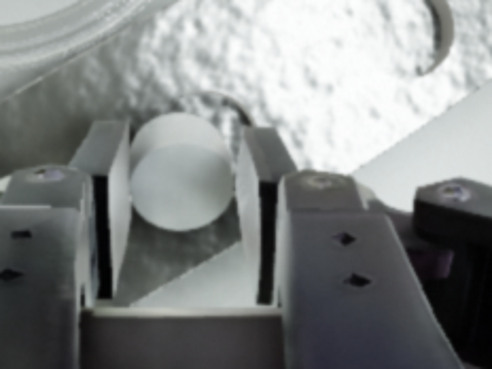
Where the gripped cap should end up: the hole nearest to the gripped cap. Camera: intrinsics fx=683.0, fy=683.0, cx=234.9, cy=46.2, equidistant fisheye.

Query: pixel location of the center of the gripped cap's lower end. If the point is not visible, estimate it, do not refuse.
[177, 155]

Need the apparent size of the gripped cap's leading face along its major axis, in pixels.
96

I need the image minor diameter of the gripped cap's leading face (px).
82

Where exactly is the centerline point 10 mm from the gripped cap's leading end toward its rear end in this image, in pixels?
[180, 179]

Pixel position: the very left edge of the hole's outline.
[148, 147]

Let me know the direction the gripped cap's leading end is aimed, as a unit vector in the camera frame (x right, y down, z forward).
[-0.14, -0.36, 0.92]

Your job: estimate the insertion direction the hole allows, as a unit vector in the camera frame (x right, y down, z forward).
[-0.11, 0.12, 0.99]

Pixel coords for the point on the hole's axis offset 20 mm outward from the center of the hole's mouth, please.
[212, 149]

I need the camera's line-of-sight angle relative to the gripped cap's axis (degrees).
30

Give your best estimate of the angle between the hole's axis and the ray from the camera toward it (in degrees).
4

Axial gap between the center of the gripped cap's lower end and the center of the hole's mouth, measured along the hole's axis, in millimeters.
Can't tell exactly from nearly end-on: probably 0 to 10 mm. A side view would settle it.

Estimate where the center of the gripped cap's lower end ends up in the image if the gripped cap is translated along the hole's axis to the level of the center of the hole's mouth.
[176, 153]

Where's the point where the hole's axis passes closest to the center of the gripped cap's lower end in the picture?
[207, 148]

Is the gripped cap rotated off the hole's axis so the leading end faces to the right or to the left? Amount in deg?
3° left

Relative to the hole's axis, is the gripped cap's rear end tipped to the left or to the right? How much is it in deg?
3° right

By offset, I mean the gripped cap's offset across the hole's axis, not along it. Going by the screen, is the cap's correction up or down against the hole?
The correction is up on the screen.

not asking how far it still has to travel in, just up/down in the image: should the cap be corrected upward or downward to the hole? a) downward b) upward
b

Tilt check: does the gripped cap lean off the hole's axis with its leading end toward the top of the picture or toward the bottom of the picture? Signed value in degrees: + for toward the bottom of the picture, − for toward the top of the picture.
-28

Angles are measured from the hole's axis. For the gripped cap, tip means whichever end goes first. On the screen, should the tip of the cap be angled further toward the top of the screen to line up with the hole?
No
